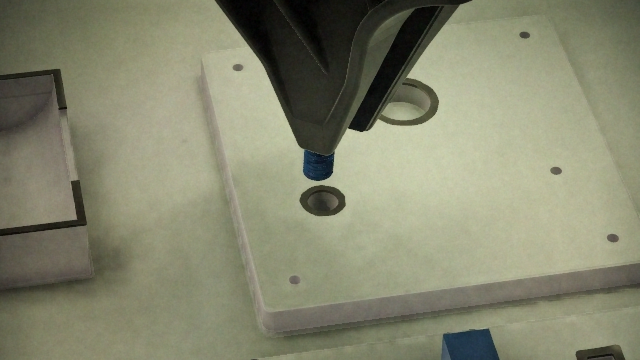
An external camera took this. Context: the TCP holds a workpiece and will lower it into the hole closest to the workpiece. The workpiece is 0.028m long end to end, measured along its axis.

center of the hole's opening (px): (323,200)
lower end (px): (317,171)
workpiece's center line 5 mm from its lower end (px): (318,158)
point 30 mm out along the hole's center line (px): (325,121)
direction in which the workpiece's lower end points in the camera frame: [-0.05, 0.72, 0.69]
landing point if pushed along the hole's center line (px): (316,217)
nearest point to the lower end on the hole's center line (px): (324,154)
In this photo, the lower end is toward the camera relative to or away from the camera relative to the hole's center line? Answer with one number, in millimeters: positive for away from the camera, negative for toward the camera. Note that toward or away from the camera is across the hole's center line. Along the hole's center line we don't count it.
-7
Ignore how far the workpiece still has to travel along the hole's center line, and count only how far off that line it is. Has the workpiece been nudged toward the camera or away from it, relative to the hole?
Toward it
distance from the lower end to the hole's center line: 7 mm
